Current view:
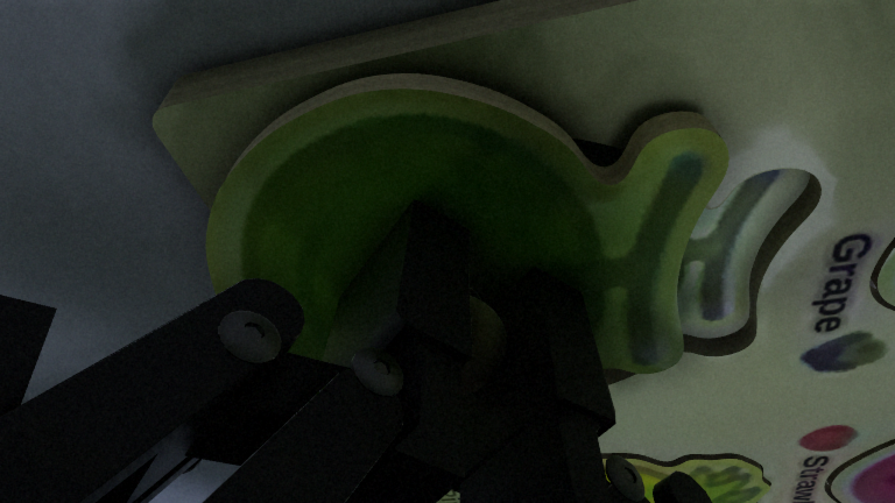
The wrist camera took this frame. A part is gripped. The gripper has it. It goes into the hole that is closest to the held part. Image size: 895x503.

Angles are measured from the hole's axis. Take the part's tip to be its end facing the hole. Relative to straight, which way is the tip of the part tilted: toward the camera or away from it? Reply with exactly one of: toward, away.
away
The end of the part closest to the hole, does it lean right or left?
It leans left.
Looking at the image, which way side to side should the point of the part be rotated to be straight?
Right
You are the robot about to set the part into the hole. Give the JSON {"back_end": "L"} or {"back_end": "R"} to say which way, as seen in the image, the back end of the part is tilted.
{"back_end": "R"}
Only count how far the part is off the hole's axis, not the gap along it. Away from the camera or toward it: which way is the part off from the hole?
toward
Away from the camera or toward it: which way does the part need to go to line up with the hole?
away
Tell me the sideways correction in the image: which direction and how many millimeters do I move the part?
Right, 14 mm
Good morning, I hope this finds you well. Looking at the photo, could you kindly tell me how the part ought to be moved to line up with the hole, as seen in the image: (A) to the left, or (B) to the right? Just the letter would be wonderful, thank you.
B
